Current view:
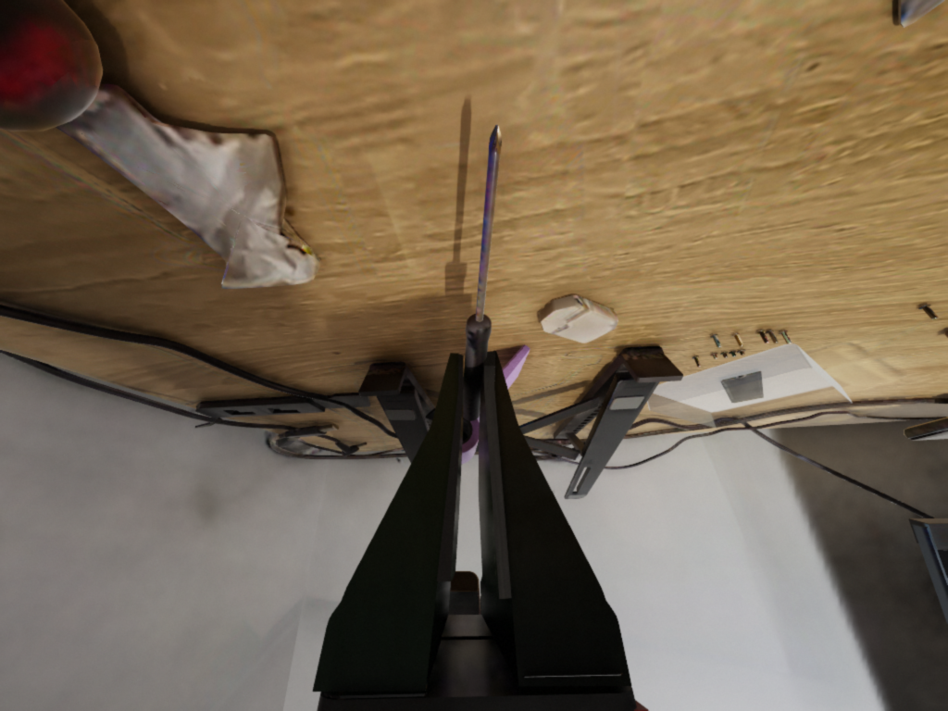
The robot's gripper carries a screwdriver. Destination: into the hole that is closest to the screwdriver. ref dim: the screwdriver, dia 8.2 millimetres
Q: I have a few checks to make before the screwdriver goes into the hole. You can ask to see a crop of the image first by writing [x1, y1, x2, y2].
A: [420, 370, 520, 470]
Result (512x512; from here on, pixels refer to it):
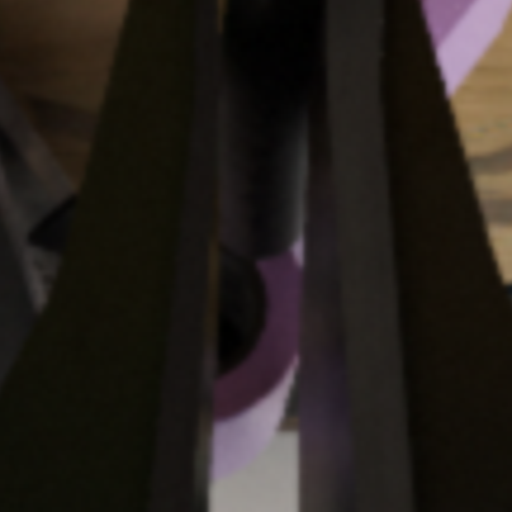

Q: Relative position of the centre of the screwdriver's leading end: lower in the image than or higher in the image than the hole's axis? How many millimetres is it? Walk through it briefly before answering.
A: Leading end at (257, 222), hole at (191, 304)
Gap along the axis ≈ 14.6 mm
Pushed straight in, it lands at (252, 265)
Its miss has a component of 39.2 px up in the image
Scale that way ≈ 10.46 px/mm
Offset = 39.2 / 10.46 = 3.7 mm
Answer: higher, 3.7 mm

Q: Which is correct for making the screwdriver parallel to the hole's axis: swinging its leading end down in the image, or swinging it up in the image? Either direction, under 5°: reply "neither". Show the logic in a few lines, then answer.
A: Leading end at (257, 222)
30 mm back along its center line: (277, 20)
If it were straight, that would be at (272, 100)
The difference has a component of 83.4 px up in the image
At about 13.08 px/mm, that's 83.4 / 13.08 = 6.4 mm
Its tail end leans asin(6.4 / 30) = 12° that way, so its leading end points down in the image
Answer: up

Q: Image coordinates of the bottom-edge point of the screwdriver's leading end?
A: (257, 265)

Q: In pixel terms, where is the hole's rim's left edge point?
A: (127, 303)

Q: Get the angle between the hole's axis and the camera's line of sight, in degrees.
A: 13°
